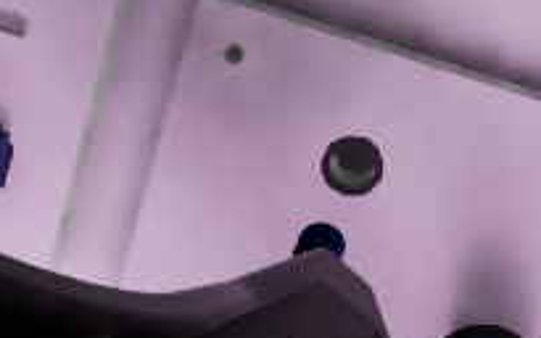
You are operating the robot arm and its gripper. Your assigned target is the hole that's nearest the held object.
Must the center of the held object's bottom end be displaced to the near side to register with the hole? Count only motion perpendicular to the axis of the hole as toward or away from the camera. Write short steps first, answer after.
Leading end at [322, 242], hole at [352, 166]
Gap along the axis ≈ 30.6 mm
Pushed straight in, it lands at [342, 187]
Its miss has a component of 23.7 px to the far side
Scale that way ≈ 4.84 px/mm
Offset = 23.7 / 4.84 = 4.9 mm
=> Yes

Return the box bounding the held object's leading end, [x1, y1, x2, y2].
[298, 221, 345, 263]

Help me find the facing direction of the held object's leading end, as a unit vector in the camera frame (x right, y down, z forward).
[0.24, -0.31, 0.92]
